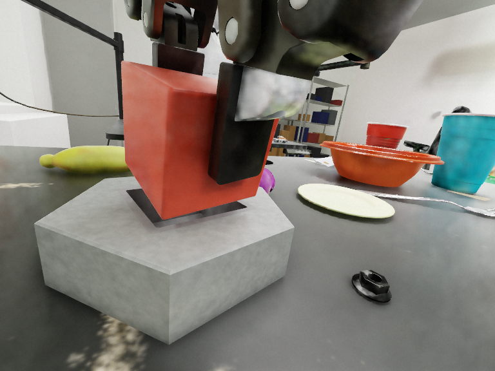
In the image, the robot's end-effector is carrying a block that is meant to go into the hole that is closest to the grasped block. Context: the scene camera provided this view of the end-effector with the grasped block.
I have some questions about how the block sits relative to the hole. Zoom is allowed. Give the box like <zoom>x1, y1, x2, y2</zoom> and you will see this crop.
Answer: <zoom>30, 60, 290, 320</zoom>
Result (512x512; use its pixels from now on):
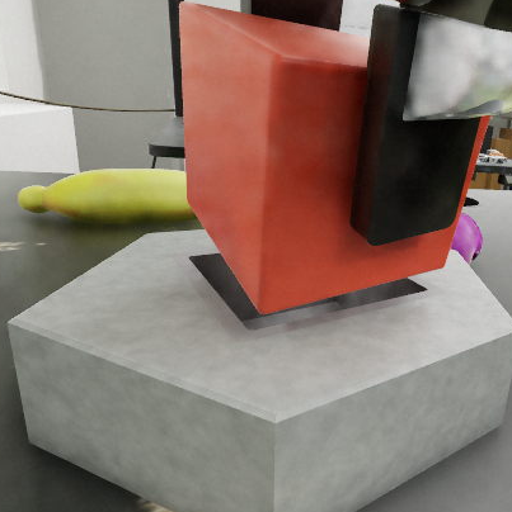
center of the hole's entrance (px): (306,273)
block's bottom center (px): (317,236)
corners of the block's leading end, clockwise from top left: (185,202), (349,189), (445,269), (259,318)
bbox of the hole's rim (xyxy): [187, 240, 429, 331]
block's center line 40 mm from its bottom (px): (338,65)
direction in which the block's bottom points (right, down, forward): [-0.23, 0.85, 0.47]
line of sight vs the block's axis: 60.2°
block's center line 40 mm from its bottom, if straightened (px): (324,61)
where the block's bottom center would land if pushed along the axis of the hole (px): (314,287)
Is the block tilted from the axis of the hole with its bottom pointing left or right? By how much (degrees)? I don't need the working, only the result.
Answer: left, 3.8°
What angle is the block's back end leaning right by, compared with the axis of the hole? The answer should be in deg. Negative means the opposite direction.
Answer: 3.8
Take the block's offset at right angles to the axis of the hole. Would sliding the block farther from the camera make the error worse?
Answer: No
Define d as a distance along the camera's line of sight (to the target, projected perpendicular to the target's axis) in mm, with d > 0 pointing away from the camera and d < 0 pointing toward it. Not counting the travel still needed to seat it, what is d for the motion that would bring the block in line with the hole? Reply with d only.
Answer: 10.4
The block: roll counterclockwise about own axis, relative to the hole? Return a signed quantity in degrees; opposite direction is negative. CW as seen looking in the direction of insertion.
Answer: 1.1
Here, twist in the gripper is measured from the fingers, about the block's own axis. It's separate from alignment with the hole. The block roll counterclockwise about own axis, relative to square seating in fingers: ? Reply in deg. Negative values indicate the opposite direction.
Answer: -0.3
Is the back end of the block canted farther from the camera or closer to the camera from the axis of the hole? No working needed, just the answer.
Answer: closer
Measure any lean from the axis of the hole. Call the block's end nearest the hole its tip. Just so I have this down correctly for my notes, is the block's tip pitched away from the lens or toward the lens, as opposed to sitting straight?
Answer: Away
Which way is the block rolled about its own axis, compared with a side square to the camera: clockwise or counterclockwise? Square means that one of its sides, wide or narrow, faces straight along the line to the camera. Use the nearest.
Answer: counterclockwise
